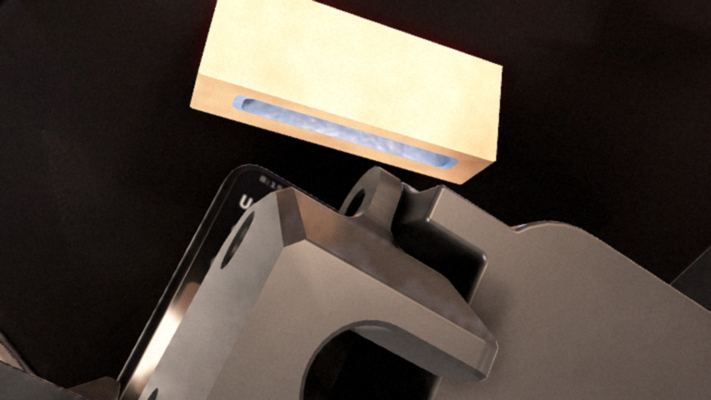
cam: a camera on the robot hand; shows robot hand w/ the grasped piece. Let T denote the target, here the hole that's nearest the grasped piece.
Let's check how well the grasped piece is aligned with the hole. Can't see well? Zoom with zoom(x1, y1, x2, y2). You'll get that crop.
zoom(150, 0, 510, 360)
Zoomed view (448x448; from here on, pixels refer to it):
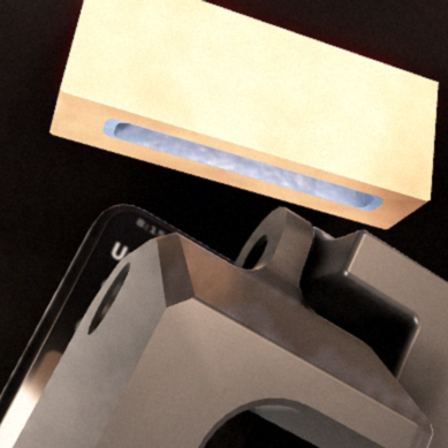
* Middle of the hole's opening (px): (248, 167)
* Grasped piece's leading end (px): (232, 266)
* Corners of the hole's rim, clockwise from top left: (118, 120), (377, 197), (362, 209), (111, 136)
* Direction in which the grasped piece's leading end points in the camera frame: [0.31, -0.80, 0.52]
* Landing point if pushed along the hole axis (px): (248, 167)
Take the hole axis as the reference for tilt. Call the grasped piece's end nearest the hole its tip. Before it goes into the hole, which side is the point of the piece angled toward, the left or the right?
It's angled toward the right.
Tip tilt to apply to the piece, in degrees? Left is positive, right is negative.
+11°
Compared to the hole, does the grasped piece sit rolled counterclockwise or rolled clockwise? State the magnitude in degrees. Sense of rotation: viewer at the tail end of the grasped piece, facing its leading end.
Clockwise, 6 deg
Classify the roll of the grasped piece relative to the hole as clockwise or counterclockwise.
Clockwise
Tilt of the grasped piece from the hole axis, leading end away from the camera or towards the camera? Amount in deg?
Away, 10 deg
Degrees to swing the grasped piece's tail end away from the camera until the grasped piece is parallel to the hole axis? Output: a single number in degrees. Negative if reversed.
10
